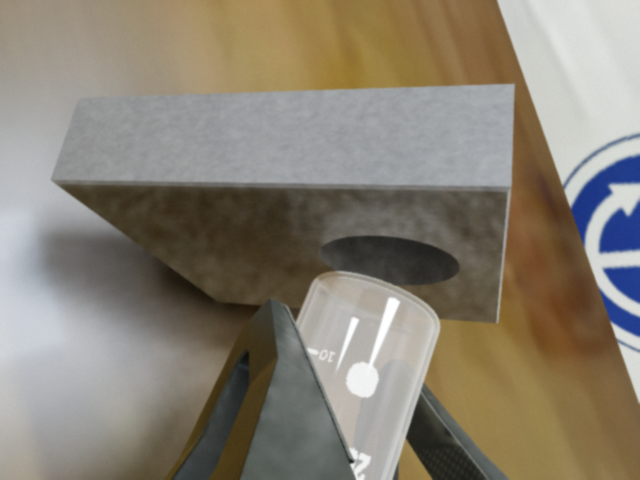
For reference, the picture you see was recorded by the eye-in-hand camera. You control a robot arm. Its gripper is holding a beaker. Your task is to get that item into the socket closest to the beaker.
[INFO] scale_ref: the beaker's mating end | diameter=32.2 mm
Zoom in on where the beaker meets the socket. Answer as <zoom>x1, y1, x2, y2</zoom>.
<zoom>280, 190, 570, 480</zoom>
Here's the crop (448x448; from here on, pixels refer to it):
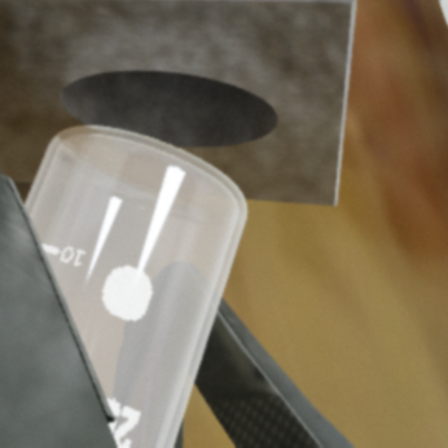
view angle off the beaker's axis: 74°
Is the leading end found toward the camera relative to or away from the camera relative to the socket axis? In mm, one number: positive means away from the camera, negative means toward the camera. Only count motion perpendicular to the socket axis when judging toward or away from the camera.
2.5
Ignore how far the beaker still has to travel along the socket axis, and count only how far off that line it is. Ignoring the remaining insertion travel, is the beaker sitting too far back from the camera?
Yes.
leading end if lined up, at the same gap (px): [161, 160]
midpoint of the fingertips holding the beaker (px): [75, 240]
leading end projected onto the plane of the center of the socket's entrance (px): [157, 116]
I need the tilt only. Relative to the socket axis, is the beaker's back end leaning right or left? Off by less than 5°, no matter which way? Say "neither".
left
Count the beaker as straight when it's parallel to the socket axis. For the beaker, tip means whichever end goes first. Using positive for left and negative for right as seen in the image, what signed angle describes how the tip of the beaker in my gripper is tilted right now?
-13°
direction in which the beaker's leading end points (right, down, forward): [0.36, -0.88, 0.32]
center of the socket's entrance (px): [167, 112]
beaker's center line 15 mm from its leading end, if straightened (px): [141, 259]
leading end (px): [152, 163]
